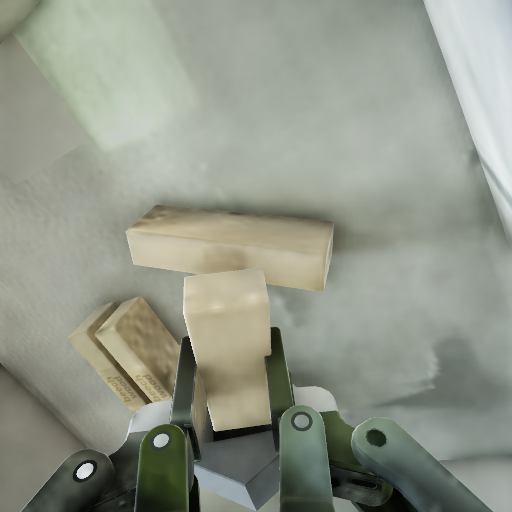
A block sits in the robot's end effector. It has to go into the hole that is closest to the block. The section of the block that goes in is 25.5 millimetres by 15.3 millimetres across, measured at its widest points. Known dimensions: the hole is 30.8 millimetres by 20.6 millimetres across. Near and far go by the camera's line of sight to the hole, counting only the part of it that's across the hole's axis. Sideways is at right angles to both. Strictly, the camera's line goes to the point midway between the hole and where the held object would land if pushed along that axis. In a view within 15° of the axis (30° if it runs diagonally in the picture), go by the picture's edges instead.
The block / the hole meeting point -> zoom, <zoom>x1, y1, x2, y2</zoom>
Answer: <zoom>160, 270, 380, 490</zoom>
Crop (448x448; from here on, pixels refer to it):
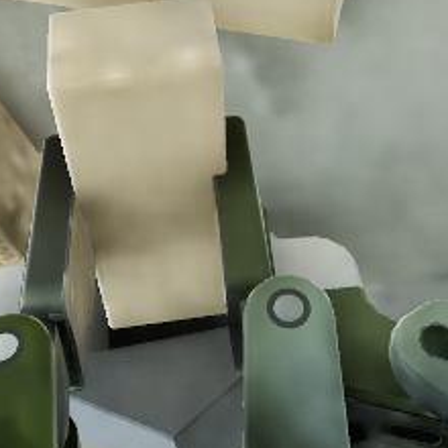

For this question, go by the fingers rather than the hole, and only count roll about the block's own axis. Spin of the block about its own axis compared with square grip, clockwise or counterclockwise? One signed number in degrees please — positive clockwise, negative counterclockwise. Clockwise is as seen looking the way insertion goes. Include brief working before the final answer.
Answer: Across its leading end, its midline runs from x=108, y=294 to x=227, y=278
Square in the fingers, that would run from x=108, y=293 to x=227, y=279
So it's rolled about 2° counterclockwise
So: -2

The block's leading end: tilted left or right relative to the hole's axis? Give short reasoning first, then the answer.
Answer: Leading end at x=168, y=286
50 mm back along its center line: x=139, y=143
If it were straight, that would be at x=117, y=142
The difference has a component of 20.7 px right
At about 6.05 px/mm, that's 20.7 / 6.05 = 3.4 mm
Its rear end leans asin(3.4 / 50) = 4° that way, so its leading end points left
So: left

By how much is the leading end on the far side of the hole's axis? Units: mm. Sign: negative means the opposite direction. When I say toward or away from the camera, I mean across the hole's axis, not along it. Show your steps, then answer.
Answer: Leading end at x=168, y=286, hole at x=158, y=290
Gap along the axis ≈ 2.2 mm
Pushed straight in, it lands at x=169, y=291
Its miss has a component of 5.1 px towards the camera
Scale that way ≈ 4.42 px/mm
Offset = 5.1 / 4.42 = 1.2 mm
So: -1.2

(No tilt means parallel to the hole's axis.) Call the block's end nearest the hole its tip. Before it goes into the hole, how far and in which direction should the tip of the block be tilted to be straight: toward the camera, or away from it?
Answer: 2° toward the camera

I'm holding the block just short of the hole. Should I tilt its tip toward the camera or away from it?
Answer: Toward the camera.

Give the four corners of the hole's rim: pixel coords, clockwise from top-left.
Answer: x=85, y=260, x=222, y=233, x=238, y=324, x=88, y=354

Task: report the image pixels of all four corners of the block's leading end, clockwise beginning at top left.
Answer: x=107, y=261, x=222, y=245, x=232, y=313, x=109, y=330

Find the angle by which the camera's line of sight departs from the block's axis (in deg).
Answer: 27 deg

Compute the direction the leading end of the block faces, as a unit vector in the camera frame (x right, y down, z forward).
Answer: [0.07, 0.74, 0.67]

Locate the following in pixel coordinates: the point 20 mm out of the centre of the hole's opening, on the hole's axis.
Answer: x=140, y=241

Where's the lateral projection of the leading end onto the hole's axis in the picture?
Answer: x=156, y=285
